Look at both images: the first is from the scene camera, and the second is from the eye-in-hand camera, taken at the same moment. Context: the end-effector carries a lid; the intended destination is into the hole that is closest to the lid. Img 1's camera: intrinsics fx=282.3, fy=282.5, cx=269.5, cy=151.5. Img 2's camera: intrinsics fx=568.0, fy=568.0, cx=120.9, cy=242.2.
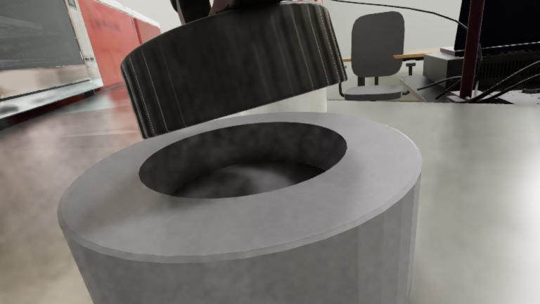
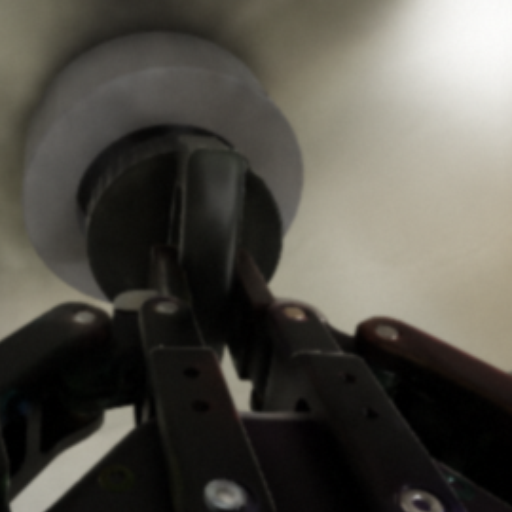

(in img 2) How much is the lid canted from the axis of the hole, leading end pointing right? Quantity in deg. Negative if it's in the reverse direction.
0

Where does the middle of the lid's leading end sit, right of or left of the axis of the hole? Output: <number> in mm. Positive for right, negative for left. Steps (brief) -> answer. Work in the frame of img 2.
Leading end at (178, 223), hole at (164, 206)
Gap along the axis ≈ 13.0 mm
Pushed straight in, it lands at (172, 204)
Its miss has a component of 7.9 px right
Scale that way ≈ 2.54 px/mm
Offset = 7.9 / 2.54 = 3.1 mm
Answer: 3.1

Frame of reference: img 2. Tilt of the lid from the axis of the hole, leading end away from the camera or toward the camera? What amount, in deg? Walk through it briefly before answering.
Leading end at (178, 223)
50 mm back along its center line: (196, 286)
If it were straight, that would be at (206, 317)
The difference has a component of 28.7 px toward the camera
At about 2.36 px/mm, that's 28.7 / 2.36 = 12.2 mm
Its tail end leans asin(12.2 / 50) = 14° that way, so its leading end points away from the camera
Answer: Away, 14°

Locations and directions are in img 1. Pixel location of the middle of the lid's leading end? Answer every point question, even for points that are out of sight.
(246, 110)

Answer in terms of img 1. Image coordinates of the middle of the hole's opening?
(244, 148)

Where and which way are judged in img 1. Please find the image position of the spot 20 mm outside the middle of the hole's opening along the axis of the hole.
(235, 91)

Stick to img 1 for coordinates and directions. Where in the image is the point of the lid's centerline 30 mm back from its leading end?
(220, 21)

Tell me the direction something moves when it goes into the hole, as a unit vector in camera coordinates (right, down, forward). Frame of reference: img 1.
[0.11, 0.93, 0.34]

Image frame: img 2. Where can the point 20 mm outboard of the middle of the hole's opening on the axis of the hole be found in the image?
(172, 236)

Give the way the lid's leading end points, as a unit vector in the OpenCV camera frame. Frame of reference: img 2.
[-0.02, -0.40, 0.91]

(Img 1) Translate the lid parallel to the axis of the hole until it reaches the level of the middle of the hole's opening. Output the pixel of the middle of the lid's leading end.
(251, 146)

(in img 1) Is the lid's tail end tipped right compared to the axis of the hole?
No

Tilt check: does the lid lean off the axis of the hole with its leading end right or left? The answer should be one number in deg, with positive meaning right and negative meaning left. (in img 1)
8
